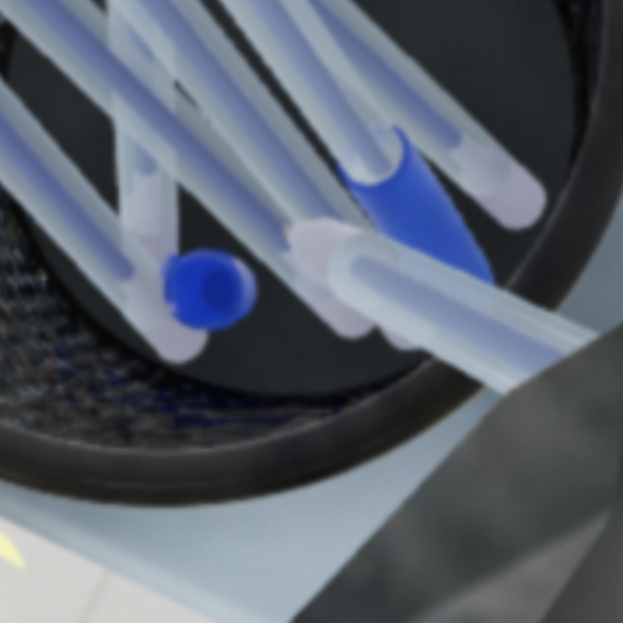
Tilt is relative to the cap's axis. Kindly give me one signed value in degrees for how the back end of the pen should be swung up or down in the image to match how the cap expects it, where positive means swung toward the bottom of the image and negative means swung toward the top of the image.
-11°
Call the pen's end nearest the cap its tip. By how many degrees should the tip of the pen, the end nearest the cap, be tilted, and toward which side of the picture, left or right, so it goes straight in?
21° to the right
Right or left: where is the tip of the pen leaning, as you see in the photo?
left
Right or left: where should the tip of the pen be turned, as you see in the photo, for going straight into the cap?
right
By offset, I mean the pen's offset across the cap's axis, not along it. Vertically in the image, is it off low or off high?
High
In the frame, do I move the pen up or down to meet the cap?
down
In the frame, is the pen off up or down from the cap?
up
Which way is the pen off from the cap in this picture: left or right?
right
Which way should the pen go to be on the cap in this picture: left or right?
left
